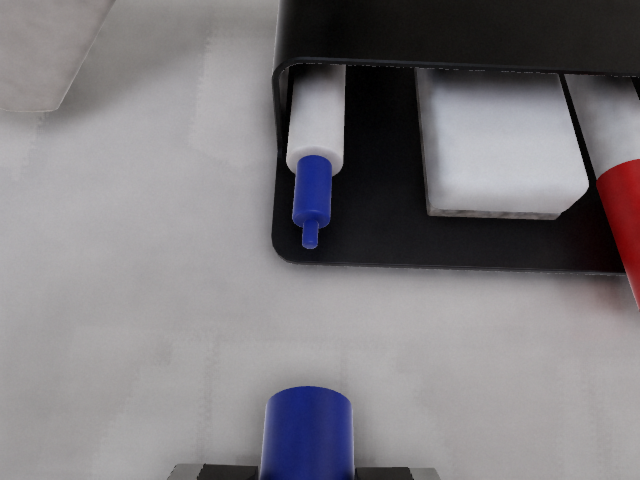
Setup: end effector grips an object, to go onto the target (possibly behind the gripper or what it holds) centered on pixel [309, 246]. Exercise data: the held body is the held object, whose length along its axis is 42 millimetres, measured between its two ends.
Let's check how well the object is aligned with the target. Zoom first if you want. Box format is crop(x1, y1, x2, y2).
crop(100, 130, 450, 480)
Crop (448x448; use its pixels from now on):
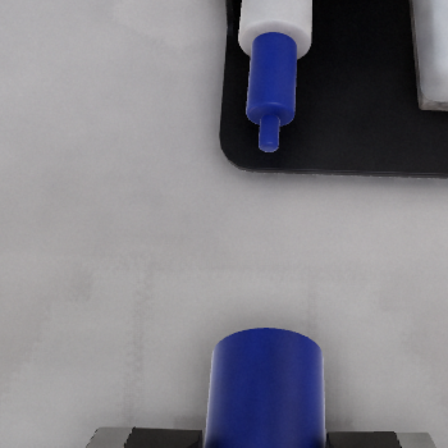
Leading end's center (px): [267, 358]
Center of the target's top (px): [268, 149]
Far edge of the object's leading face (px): [266, 385]
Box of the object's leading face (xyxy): [212, 327, 323, 385]
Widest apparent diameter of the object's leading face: 111 px
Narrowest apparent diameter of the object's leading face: 57 px
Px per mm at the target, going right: 4.6
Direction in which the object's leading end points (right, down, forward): [0.01, -0.64, 0.77]
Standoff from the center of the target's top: 43 mm
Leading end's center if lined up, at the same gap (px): [259, 361]
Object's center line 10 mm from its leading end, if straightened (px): [265, 423]
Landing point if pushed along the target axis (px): [276, 132]
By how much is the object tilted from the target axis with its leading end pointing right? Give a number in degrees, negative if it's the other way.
0
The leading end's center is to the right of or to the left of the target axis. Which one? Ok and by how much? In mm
Right, 2 mm
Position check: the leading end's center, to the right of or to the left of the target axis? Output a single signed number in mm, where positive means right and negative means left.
2
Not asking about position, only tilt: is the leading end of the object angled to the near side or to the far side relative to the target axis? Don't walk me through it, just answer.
Far side
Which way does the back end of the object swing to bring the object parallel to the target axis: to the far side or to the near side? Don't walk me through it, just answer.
Far side
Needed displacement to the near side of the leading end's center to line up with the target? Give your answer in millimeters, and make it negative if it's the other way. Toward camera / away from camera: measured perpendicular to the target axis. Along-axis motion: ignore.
-8
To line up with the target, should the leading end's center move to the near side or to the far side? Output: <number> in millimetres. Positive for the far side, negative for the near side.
8
